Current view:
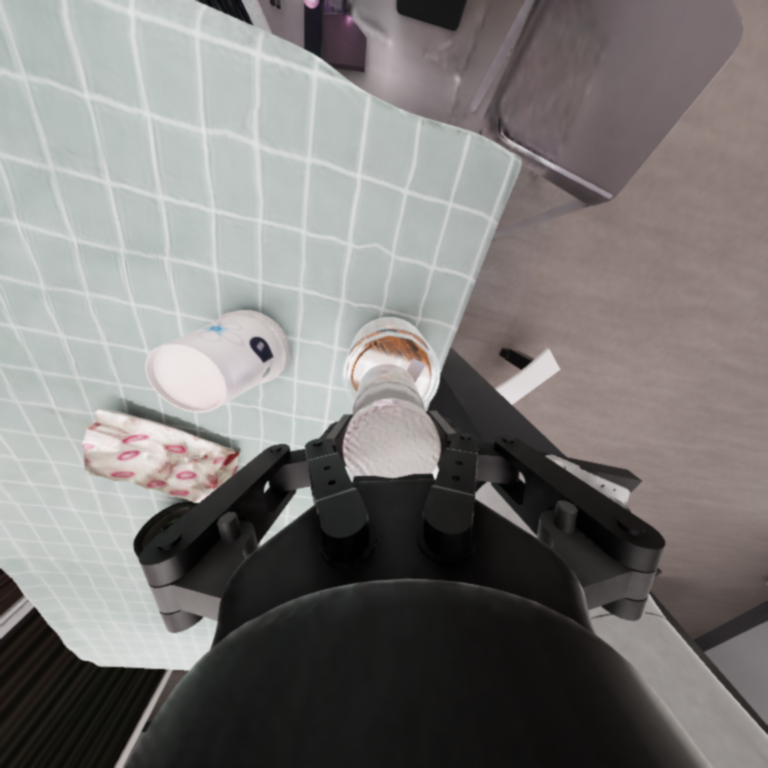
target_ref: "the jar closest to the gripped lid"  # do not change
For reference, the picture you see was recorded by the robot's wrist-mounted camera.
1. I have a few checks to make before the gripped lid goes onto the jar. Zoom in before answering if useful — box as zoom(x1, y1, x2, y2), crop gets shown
zoom(320, 380, 480, 540)
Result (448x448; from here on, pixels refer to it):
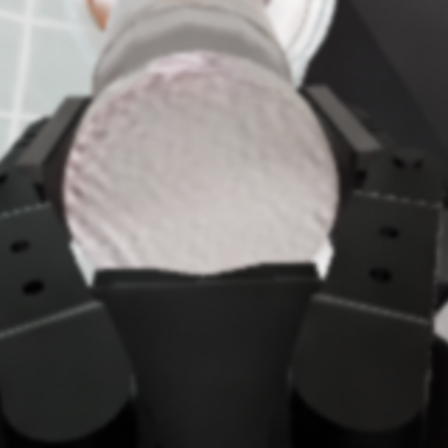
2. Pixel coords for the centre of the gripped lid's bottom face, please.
[199, 170]
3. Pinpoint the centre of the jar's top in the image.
[193, 115]
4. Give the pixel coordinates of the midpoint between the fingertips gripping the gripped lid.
[197, 131]
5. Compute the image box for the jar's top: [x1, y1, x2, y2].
[91, 24, 296, 195]
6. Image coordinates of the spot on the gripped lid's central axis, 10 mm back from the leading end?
[200, 198]
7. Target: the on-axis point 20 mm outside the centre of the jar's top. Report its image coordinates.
[197, 171]
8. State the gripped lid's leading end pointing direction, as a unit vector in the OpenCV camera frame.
[0.00, -0.29, 0.96]
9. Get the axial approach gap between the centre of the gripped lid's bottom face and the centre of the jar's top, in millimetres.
16.1 mm
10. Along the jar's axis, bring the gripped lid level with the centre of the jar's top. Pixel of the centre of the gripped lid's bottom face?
[195, 126]
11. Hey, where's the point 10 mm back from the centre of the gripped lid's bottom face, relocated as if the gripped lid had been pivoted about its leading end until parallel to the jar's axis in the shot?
[201, 203]
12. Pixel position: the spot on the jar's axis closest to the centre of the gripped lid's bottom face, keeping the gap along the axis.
[196, 159]
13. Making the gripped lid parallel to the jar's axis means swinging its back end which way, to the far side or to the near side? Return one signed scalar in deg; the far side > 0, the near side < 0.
8
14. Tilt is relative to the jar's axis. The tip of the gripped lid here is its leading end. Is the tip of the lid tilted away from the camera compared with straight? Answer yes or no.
yes
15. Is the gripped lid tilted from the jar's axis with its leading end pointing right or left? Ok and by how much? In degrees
right, 1°
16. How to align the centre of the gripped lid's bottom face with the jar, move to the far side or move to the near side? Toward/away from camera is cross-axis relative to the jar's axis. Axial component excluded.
near side
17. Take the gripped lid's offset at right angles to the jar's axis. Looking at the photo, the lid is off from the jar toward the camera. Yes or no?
No
